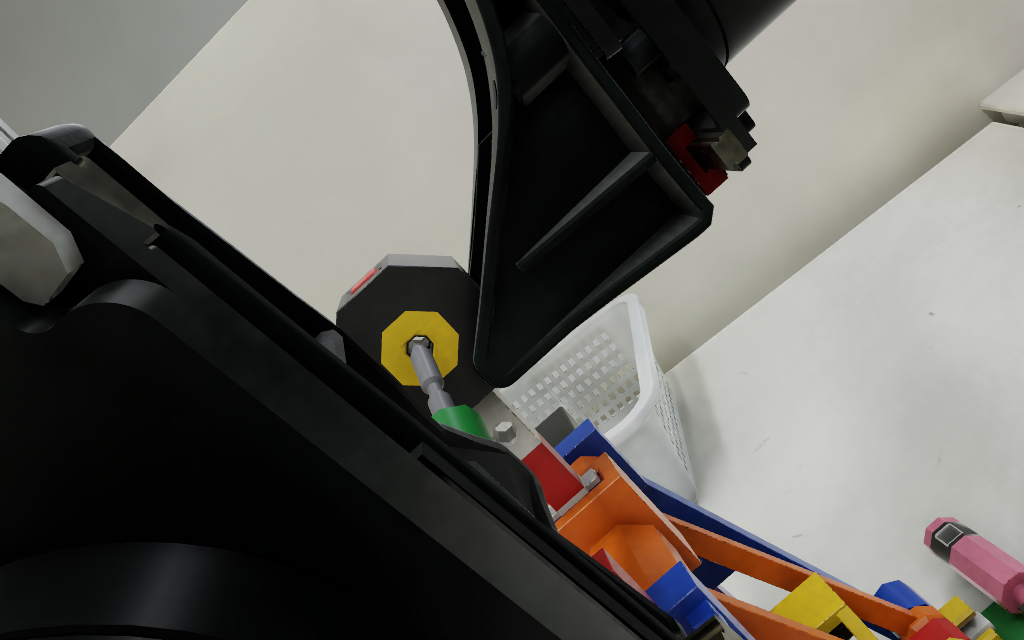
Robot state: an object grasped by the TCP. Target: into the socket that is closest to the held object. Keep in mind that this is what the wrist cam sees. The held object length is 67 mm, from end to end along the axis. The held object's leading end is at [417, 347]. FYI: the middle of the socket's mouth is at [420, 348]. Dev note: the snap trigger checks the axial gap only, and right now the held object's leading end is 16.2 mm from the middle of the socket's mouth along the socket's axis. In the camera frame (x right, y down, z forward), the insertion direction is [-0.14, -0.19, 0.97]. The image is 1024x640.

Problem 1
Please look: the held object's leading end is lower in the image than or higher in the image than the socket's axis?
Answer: higher
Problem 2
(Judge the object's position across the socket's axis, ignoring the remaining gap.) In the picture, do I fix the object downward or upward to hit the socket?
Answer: Fix it downward in the picture.
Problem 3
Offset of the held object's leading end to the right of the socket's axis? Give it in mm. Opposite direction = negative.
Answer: -1.2
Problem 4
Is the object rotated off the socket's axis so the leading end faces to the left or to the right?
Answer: left
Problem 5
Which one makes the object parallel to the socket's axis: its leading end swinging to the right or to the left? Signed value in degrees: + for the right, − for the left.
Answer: +12
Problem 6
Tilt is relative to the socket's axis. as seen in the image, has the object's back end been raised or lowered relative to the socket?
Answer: it's been lowered.
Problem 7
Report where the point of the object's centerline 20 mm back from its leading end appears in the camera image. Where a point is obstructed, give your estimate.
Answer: [436, 394]
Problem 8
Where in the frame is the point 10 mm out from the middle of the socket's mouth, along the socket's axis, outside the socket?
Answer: [421, 356]
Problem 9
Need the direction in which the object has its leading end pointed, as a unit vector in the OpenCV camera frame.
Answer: [-0.33, -0.56, 0.76]
